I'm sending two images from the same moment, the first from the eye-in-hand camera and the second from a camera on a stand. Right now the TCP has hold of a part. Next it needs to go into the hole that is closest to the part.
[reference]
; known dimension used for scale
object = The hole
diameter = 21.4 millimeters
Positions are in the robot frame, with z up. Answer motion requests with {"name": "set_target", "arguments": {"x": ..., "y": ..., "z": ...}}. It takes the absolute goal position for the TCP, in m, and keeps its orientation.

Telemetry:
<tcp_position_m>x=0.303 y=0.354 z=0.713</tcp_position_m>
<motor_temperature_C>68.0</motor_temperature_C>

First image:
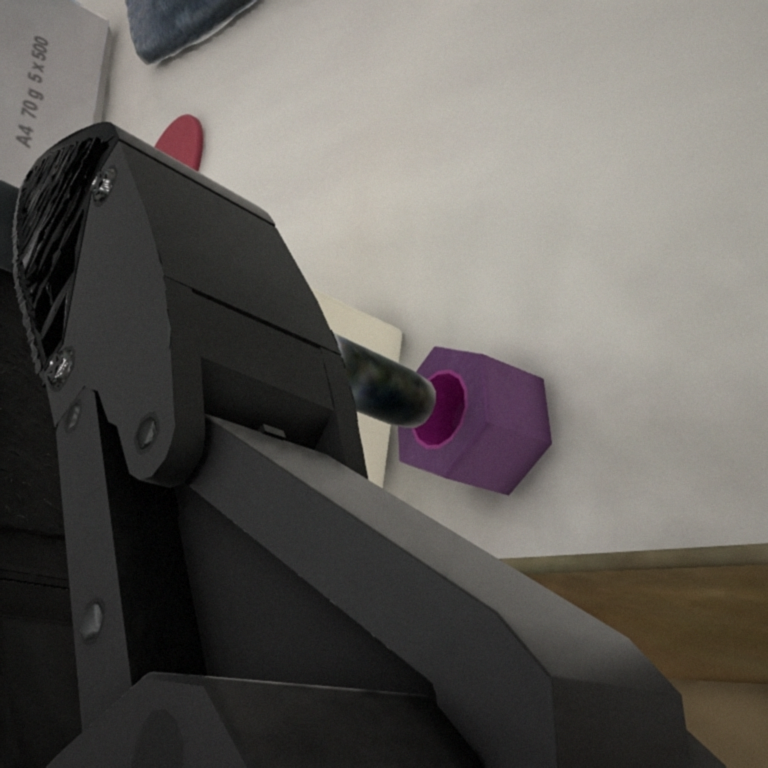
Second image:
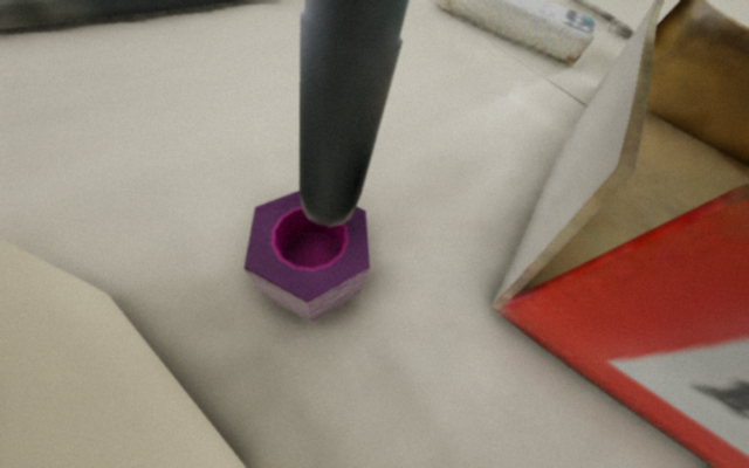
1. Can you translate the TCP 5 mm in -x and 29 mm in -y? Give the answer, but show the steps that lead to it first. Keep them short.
Now at x=0.303 y=0.354 z=0.713
Move by x=-0.005 y=-0.029 z=0.000
x: 0.303 - 0.005 = 0.298
y: 0.354 - 0.029 = 0.325
z: 0.713 + 0.000 = 0.713
Answer: {"name": "set_target", "arguments": {"x": 0.298, "y": 0.325, "z": 0.713}}

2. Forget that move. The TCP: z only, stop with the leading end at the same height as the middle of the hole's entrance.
{"name": "set_target", "arguments": {"x": 0.303, "y": 0.354, "z": 0.701}}
